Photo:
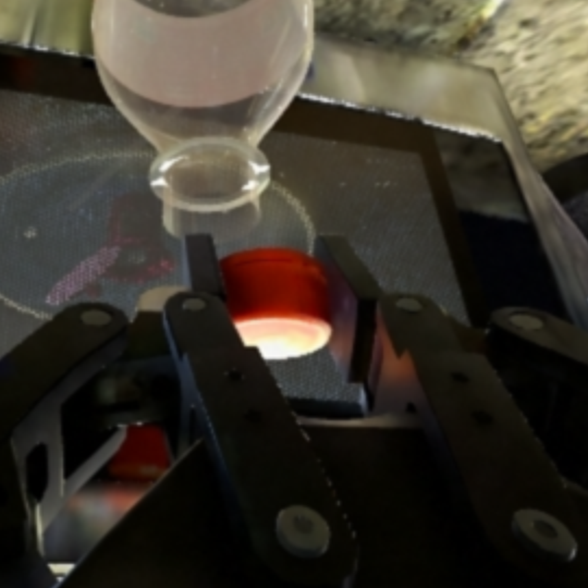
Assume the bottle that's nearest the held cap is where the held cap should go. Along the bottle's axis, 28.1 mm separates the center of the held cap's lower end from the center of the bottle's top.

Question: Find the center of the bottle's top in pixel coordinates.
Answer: (209, 179)
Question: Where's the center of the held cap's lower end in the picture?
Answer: (265, 276)
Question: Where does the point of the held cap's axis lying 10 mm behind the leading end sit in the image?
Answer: (268, 313)
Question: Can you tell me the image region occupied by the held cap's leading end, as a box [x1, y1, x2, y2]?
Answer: [206, 247, 325, 301]
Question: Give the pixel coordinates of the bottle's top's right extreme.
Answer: (270, 174)
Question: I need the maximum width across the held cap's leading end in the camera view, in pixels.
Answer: 119
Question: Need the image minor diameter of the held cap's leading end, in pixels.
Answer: 53
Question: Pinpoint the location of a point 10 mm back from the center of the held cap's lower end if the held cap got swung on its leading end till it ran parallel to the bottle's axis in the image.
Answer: (268, 313)
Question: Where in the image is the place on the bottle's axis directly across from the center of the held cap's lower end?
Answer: (214, 270)
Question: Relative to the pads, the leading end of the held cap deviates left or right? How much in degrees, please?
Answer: 1 degree right
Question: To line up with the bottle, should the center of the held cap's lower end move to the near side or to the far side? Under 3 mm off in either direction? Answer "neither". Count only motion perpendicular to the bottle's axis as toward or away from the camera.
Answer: near side
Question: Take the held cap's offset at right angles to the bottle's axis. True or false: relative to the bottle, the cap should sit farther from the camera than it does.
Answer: False
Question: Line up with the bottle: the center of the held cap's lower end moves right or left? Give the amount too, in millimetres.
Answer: 12.5 mm left
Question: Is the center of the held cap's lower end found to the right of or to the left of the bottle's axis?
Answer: right
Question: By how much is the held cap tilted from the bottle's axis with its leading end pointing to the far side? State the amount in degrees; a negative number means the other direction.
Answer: 0
